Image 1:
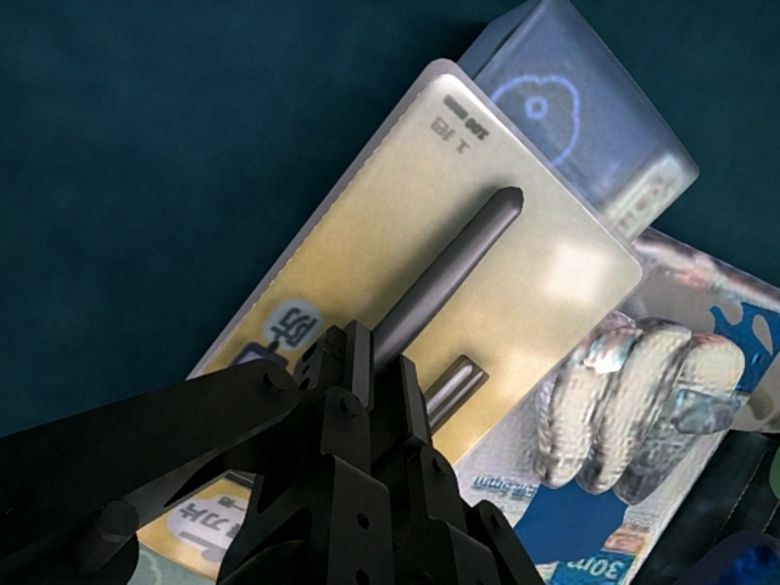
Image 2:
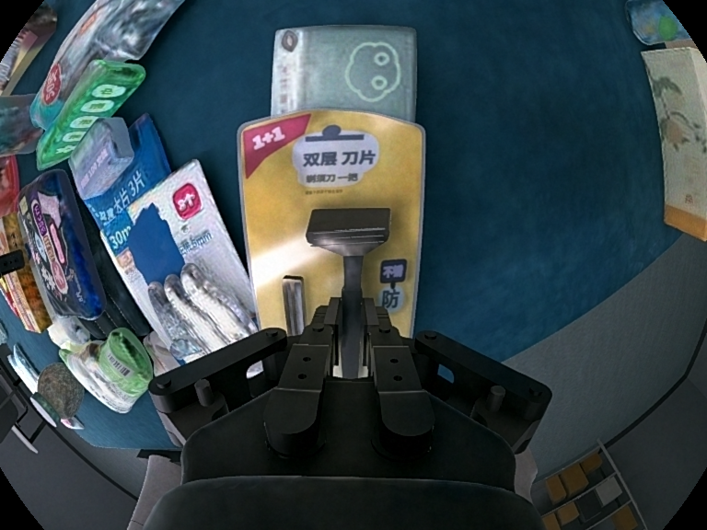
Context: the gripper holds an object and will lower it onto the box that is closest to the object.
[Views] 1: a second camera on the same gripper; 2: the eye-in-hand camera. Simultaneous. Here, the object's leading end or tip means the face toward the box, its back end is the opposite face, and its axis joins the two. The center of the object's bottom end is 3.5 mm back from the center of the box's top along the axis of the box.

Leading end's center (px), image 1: (357, 395)
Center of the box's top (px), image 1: (337, 403)
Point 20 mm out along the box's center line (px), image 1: (339, 440)
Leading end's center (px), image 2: (334, 285)
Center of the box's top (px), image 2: (337, 269)
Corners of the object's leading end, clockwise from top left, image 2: (236, 116), (430, 112), (403, 397), (274, 394)
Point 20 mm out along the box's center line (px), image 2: (335, 285)
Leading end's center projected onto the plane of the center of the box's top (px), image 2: (334, 282)
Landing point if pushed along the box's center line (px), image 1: (356, 390)

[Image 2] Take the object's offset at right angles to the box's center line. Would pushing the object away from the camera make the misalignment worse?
Yes

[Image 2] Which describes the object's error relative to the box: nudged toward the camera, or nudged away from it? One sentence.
It's nudged away from the camera.

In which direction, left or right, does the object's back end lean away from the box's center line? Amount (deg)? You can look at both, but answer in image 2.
0°

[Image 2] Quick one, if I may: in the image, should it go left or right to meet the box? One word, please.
right

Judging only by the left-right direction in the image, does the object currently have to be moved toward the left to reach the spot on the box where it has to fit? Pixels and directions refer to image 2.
No

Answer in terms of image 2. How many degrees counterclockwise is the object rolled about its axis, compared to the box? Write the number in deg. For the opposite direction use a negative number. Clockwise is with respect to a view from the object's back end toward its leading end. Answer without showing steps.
2

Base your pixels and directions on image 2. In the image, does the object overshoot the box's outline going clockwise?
No.

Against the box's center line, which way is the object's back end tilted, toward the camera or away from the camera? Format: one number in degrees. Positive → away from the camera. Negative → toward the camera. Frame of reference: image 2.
0
